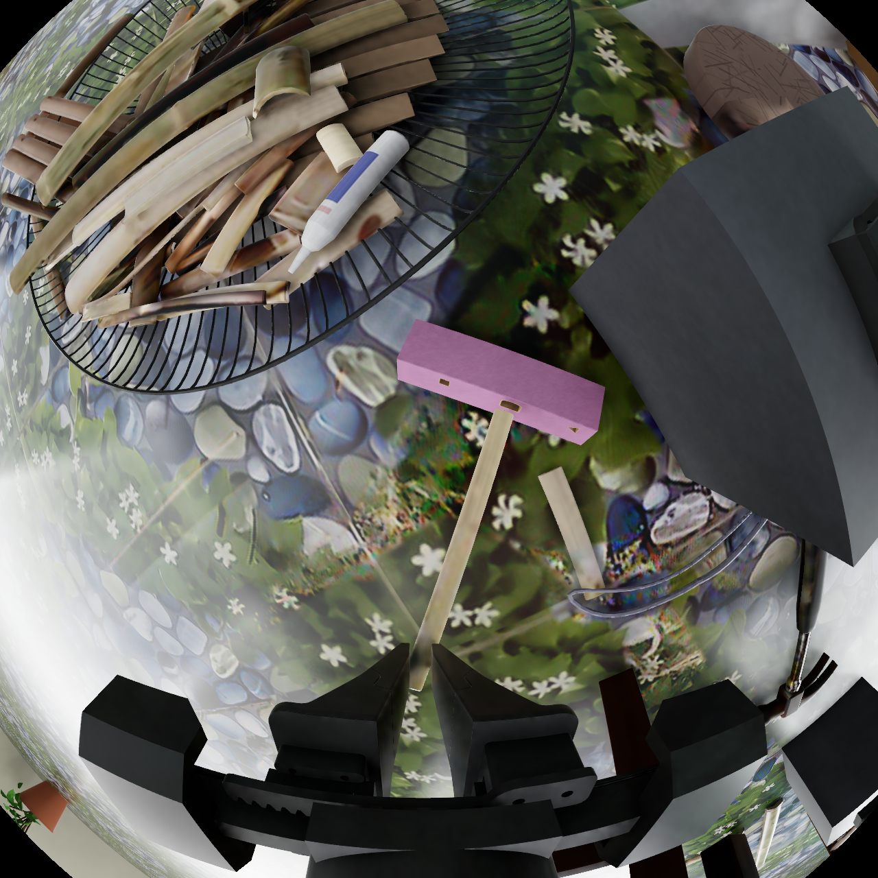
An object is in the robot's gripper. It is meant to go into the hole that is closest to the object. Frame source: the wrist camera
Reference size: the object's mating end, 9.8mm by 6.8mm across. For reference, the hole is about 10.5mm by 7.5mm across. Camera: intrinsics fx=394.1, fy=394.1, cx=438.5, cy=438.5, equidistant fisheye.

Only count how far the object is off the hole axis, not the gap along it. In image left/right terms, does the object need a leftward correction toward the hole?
No
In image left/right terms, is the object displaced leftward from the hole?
Yes
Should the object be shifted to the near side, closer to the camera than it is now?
No
